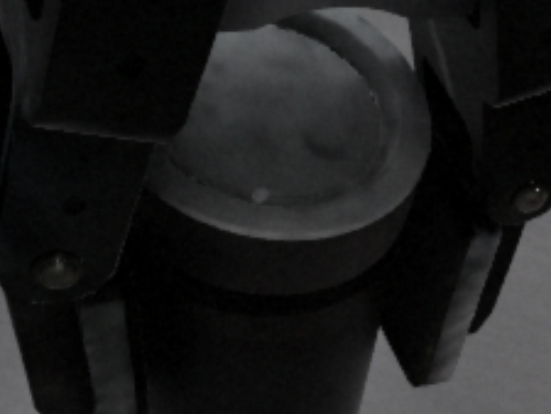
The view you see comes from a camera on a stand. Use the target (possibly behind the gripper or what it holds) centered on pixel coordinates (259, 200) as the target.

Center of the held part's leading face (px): (262, 165)
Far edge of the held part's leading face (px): (270, 53)
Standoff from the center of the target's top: 6.4 mm
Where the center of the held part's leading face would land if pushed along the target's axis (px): (260, 199)
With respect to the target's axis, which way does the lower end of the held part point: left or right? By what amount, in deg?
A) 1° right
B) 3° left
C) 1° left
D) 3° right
B
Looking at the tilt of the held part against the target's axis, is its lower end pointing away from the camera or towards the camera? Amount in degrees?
Away, 6°
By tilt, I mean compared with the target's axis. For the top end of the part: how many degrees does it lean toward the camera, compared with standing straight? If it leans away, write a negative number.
+6°
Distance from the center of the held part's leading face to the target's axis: 0.3 mm
